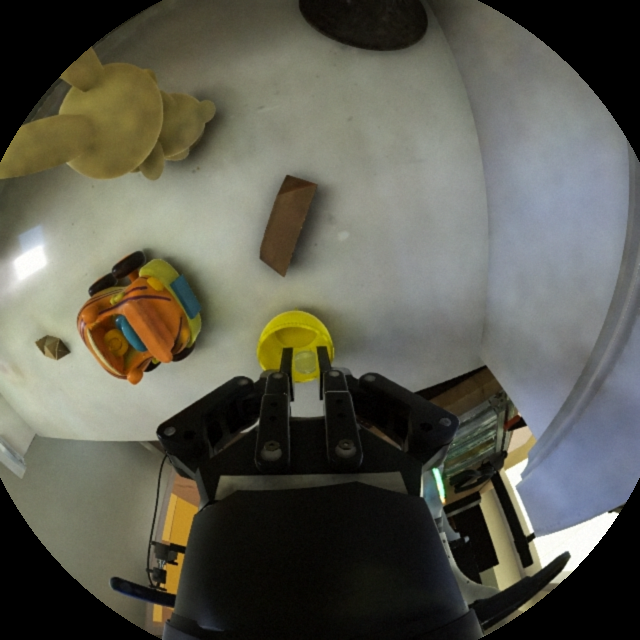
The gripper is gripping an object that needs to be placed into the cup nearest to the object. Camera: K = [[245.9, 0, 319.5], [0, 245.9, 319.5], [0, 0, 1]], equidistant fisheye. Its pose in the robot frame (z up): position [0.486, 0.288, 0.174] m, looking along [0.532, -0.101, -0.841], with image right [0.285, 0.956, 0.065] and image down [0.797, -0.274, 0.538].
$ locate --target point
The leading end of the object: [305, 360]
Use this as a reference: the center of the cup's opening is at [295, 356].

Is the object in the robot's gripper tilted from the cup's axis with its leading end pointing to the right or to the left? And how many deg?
0°
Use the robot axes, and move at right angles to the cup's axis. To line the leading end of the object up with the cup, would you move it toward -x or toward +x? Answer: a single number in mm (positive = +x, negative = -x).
-3
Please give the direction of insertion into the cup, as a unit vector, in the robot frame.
[0.00, 0.00, -1.00]
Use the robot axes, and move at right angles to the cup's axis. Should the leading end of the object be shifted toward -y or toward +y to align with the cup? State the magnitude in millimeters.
-y, 7 mm
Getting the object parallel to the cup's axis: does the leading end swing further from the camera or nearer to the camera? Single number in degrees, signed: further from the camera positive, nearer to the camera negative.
-6
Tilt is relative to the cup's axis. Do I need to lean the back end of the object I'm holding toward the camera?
No.
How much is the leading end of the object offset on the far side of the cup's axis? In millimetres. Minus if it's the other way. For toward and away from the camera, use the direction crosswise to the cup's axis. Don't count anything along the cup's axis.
0
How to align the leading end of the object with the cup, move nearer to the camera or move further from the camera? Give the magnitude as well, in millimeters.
0 mm
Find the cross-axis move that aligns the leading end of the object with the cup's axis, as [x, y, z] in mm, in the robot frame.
[-3.0, -7.2, 0.0]
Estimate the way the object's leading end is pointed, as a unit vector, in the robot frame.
[0.10, -0.04, -0.99]
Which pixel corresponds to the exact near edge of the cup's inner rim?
[294, 327]
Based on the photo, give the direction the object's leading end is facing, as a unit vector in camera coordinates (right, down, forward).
[-0.07, -0.44, 0.89]
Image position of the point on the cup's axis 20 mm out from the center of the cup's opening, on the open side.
[294, 375]
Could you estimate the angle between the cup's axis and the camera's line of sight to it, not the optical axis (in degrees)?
41°
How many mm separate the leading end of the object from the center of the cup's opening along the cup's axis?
4 mm
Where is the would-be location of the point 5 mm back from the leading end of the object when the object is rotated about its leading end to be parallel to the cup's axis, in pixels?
[306, 365]
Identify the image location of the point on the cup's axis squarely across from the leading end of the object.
[295, 359]
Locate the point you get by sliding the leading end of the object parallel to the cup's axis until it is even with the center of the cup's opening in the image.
[305, 357]
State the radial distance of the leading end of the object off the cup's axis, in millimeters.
8 mm
